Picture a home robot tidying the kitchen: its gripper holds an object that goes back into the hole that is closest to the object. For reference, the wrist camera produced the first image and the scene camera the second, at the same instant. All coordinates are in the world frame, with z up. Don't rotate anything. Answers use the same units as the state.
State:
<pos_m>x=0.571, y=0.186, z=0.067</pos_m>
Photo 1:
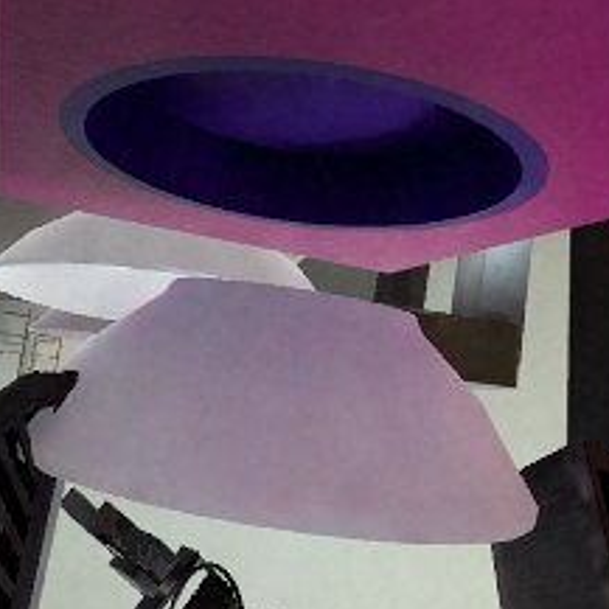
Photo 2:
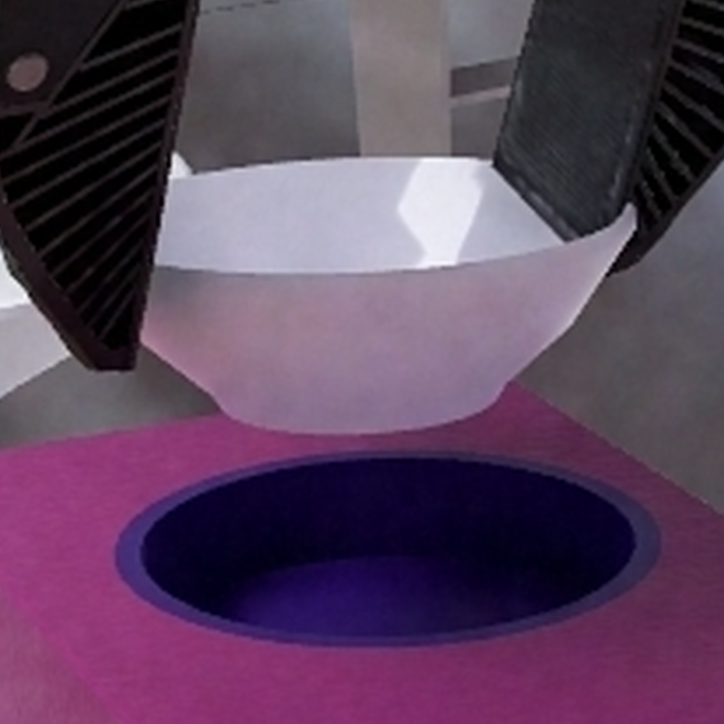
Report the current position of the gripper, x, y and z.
x=0.571, y=0.186, z=0.067
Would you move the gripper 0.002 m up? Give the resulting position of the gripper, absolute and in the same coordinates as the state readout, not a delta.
x=0.571, y=0.186, z=0.069
